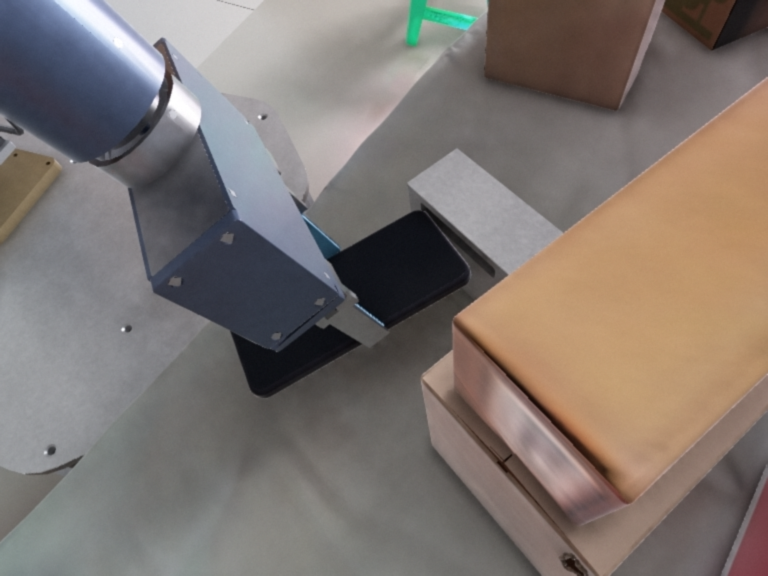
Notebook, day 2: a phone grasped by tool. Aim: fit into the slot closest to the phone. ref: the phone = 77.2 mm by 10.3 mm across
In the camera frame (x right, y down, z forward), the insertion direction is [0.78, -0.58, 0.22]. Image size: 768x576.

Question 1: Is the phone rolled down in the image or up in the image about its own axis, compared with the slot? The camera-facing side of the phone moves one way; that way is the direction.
up
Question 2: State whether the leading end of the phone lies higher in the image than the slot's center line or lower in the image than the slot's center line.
higher
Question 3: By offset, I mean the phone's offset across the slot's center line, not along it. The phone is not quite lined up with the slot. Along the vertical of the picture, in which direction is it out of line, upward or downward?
Upward
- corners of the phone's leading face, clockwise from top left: (424, 208), (471, 267), (473, 275), (426, 216)
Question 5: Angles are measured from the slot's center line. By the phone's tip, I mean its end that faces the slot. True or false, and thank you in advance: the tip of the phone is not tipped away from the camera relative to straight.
True
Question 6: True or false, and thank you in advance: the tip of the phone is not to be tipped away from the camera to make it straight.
False
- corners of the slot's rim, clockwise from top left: (420, 201), (495, 269), (494, 279), (421, 212)
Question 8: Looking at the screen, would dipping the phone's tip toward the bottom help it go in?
No
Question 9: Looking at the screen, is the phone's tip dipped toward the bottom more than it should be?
Yes
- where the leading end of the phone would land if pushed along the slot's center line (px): (455, 234)
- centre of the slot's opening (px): (456, 239)
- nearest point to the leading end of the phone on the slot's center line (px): (448, 244)
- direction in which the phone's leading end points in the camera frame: [0.87, -0.49, 0.06]
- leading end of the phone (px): (447, 240)
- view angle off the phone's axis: 78°
